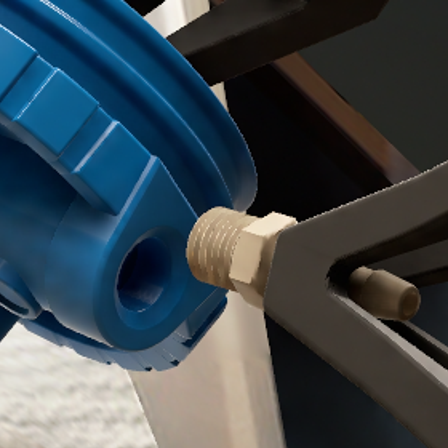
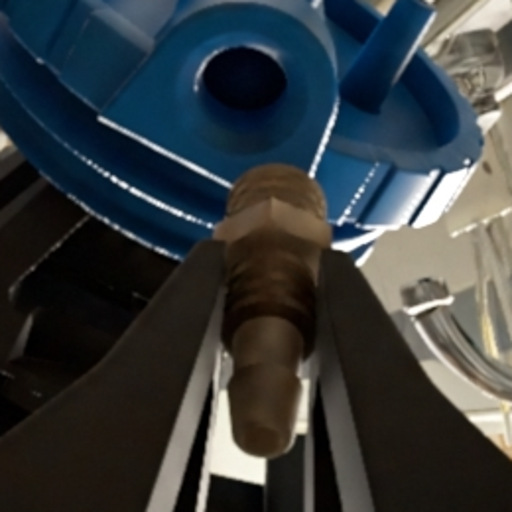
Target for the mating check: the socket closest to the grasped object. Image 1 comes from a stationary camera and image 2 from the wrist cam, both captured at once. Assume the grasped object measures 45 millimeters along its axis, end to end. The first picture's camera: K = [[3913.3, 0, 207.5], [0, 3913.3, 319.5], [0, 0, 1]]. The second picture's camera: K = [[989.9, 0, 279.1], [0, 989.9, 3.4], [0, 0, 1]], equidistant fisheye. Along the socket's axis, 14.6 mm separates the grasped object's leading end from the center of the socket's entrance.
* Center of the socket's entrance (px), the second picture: (241, 95)
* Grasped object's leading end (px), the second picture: (276, 203)
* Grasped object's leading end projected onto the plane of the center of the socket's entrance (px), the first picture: (150, 220)

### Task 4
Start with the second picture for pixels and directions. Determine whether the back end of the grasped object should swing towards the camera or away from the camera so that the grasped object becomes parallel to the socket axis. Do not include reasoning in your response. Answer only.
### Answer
Towards

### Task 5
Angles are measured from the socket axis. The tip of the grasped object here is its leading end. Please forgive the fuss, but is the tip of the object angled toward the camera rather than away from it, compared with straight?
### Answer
Yes
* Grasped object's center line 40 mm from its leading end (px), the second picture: (264, 409)
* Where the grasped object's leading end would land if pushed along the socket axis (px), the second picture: (279, 157)
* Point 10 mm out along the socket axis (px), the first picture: (193, 294)

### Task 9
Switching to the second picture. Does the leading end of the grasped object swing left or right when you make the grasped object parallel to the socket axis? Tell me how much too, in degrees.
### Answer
0 deg
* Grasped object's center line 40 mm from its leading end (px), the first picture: (389, 297)
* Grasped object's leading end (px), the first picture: (210, 243)

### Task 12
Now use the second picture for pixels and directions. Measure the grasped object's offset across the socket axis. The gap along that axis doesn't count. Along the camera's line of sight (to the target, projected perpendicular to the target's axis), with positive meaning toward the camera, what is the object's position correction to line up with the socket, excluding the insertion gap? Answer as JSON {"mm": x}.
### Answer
{"mm": 9.3}

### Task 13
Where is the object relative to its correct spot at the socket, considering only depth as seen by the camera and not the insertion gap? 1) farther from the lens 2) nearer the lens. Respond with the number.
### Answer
1
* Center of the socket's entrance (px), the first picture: (152, 277)
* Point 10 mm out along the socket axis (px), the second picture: (237, 123)

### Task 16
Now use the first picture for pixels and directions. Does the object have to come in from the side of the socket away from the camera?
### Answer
No

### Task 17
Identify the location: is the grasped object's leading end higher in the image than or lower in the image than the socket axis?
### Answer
Higher

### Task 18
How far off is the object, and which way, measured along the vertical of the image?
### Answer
9.3 mm toward the top
